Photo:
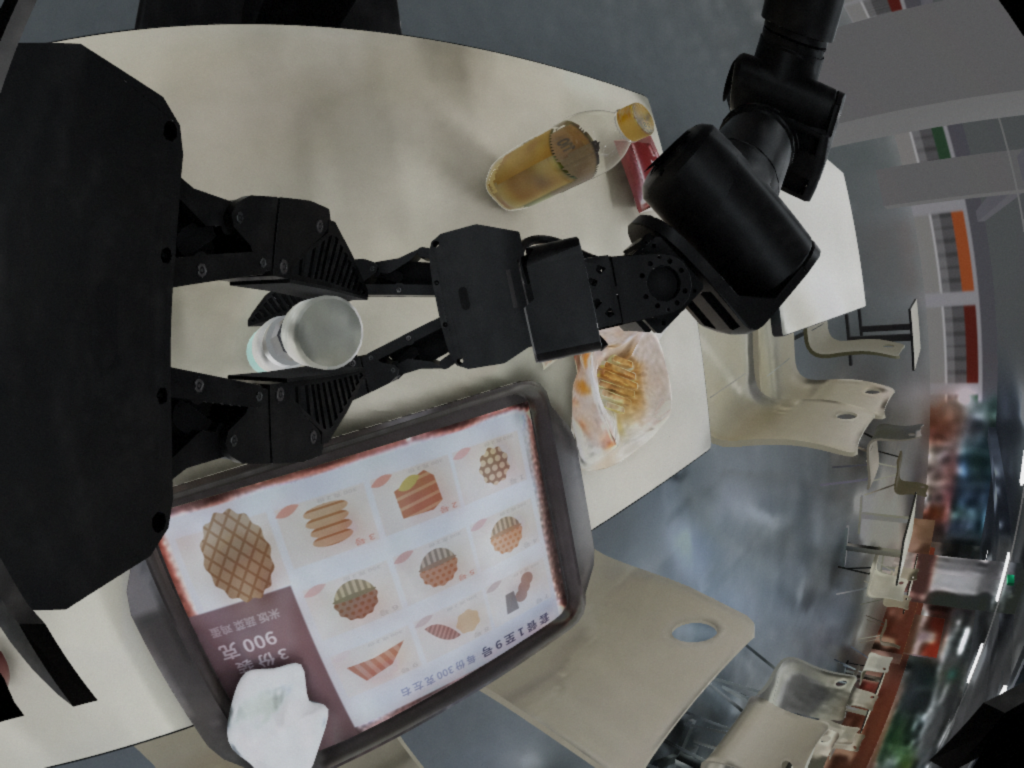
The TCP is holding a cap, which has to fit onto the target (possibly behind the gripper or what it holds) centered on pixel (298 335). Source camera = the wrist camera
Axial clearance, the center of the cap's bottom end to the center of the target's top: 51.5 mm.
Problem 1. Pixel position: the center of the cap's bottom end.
[313, 332]

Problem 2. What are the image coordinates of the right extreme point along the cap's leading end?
[344, 334]

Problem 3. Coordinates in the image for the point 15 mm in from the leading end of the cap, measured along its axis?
[322, 332]

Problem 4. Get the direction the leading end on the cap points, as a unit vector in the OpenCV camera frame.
[-0.64, -0.09, 0.77]

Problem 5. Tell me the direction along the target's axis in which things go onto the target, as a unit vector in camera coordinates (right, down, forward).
[-0.62, 0.03, 0.79]

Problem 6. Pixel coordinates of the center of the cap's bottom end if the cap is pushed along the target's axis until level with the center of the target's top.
[290, 344]

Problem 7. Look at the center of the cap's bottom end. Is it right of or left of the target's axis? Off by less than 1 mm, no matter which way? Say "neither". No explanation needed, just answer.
Left

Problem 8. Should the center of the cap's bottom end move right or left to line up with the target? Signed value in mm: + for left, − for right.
-5

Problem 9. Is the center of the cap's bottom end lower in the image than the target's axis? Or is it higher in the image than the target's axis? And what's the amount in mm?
5 mm lower

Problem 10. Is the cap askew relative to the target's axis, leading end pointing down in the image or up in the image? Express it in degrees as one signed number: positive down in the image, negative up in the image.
-7

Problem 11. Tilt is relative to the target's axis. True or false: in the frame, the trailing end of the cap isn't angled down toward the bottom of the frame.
False
